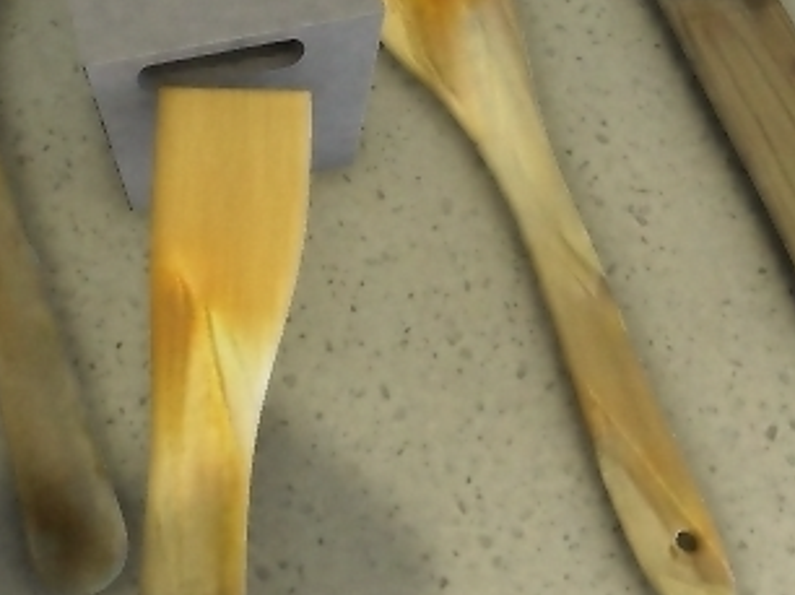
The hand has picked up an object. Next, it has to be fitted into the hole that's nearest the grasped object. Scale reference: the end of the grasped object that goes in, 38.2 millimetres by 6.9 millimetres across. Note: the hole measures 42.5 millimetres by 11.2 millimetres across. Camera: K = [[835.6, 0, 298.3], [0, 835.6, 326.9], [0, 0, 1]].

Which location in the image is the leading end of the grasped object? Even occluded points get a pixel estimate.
(235, 90)
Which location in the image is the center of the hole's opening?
(221, 66)
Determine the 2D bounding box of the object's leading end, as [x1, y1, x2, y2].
[157, 81, 311, 99]
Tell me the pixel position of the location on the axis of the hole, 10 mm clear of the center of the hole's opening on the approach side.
(230, 100)
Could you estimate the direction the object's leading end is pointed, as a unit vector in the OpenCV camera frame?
[-0.01, -0.95, 0.33]
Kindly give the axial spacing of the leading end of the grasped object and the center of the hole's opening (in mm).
6.0
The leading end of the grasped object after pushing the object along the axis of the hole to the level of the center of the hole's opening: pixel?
(229, 70)
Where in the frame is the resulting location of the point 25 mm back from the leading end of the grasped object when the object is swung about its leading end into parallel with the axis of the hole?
(258, 178)
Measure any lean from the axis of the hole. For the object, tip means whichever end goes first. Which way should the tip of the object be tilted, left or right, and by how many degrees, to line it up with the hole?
Left, 14 degrees
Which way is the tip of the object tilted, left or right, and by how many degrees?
Right, 14 degrees
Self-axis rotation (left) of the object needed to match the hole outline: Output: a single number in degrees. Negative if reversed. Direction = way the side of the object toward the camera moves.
1
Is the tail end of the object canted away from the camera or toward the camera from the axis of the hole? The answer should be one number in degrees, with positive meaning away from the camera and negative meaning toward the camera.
-3
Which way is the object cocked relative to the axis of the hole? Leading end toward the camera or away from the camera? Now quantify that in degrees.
3° away
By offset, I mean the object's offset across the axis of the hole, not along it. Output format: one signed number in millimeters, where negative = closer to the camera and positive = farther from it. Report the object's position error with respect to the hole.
2.6
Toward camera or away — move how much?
2.6 mm toward the camera.
